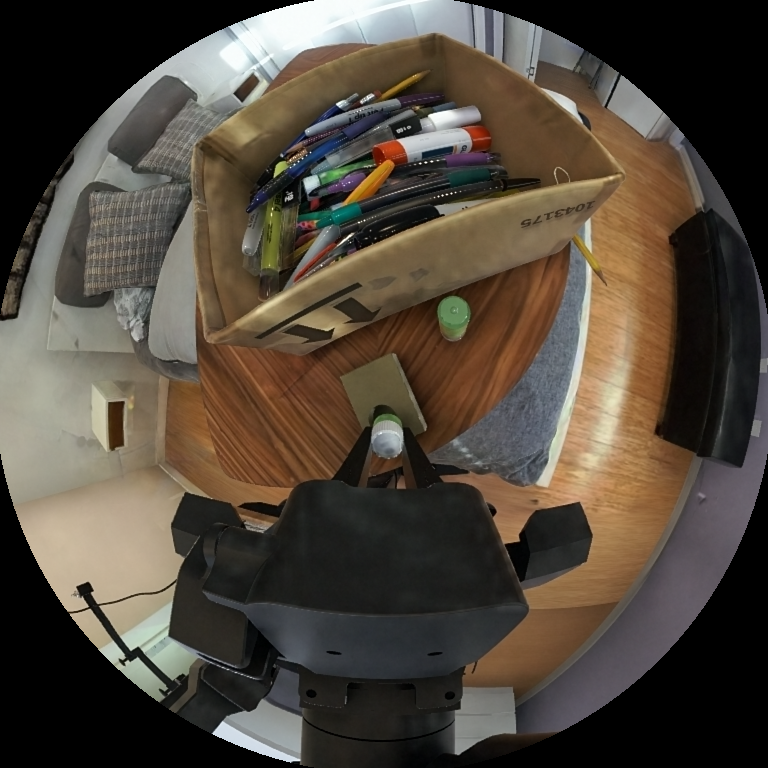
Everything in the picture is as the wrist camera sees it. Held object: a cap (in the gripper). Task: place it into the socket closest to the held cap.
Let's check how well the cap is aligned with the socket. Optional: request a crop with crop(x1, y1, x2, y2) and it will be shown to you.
crop(350, 370, 450, 470)
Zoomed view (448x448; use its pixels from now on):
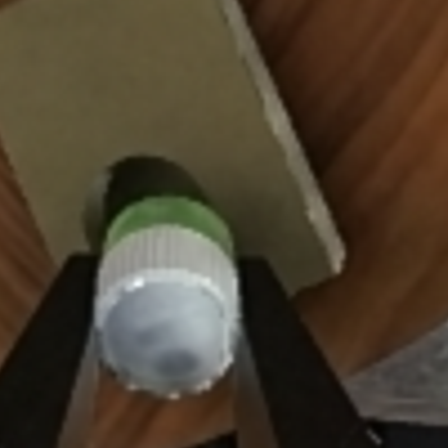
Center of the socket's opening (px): x=146, y=222

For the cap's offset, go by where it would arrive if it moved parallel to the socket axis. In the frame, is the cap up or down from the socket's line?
It's down from the line in the frame.

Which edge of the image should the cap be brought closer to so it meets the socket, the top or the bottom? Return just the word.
top
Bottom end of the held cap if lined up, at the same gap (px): x=125, y=239
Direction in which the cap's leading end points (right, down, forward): [0.02, -0.39, 0.92]

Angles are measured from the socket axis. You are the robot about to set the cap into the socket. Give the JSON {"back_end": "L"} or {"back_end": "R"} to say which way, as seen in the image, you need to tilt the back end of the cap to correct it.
{"back_end": "L"}

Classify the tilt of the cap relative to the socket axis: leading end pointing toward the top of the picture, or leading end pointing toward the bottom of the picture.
Up
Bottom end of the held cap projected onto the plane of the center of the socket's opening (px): x=187, y=235
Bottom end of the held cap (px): x=169, y=253
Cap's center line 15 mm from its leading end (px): x=168, y=313
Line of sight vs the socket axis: 16°
